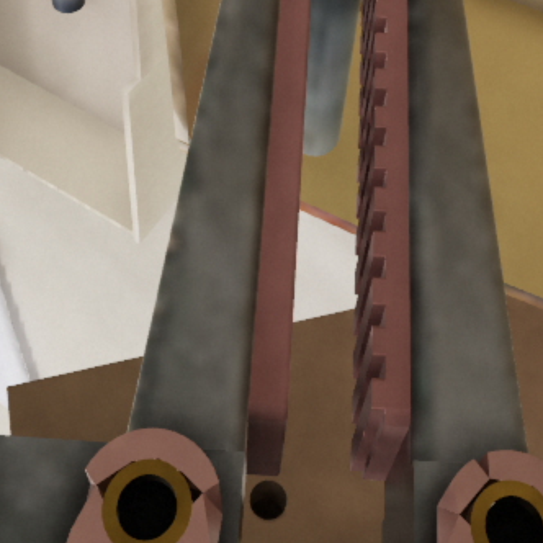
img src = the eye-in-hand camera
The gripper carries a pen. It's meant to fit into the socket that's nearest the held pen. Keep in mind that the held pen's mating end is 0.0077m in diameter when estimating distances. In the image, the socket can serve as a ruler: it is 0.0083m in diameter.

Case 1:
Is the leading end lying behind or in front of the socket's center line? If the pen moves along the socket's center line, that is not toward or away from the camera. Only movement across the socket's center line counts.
Behind

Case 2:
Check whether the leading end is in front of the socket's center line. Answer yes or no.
No

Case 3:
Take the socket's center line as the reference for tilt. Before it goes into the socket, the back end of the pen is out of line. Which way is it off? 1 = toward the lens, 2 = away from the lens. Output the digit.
1

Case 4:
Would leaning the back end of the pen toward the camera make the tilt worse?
Yes

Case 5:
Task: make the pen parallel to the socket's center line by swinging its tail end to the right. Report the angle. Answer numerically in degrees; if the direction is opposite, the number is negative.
0

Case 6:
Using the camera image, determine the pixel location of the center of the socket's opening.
[268, 499]

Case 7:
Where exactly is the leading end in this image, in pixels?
[313, 136]

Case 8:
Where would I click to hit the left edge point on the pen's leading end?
[287, 133]

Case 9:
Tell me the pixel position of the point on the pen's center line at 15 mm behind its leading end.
[319, 83]

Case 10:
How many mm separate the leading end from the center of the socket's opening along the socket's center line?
125.4 mm

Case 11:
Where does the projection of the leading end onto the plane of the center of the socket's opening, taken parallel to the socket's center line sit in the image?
[271, 458]
